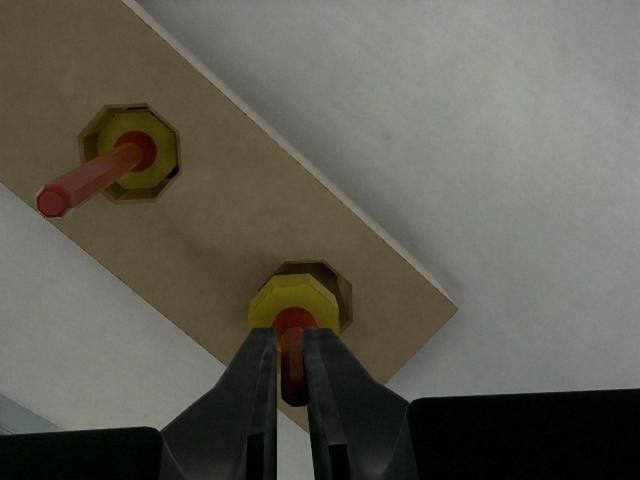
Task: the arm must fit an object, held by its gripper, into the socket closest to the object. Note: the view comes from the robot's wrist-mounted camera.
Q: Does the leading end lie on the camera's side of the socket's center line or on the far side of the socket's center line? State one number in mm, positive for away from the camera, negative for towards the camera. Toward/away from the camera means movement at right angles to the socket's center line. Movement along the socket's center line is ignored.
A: -3

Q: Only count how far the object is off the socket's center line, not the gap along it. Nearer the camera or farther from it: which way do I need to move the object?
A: Farther from it.

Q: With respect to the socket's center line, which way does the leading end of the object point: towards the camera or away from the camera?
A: Away

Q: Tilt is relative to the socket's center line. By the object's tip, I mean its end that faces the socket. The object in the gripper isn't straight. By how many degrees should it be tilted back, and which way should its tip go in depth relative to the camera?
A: 4°, tip toward the camera

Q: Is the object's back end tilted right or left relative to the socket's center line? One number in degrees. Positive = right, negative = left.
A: -1

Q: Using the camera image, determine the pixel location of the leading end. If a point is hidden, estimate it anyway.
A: (293, 299)

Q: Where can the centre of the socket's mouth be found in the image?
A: (305, 305)

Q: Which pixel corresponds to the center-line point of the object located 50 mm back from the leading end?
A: (295, 356)

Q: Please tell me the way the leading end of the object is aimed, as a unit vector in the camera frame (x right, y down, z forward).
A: [-0.05, -0.16, 0.99]

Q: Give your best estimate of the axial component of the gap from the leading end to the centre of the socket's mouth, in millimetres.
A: 2 mm

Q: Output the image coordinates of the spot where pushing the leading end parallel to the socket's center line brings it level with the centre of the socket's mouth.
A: (292, 296)

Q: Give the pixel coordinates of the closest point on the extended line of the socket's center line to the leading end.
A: (306, 308)

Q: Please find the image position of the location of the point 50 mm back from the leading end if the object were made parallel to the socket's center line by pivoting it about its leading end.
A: (300, 371)
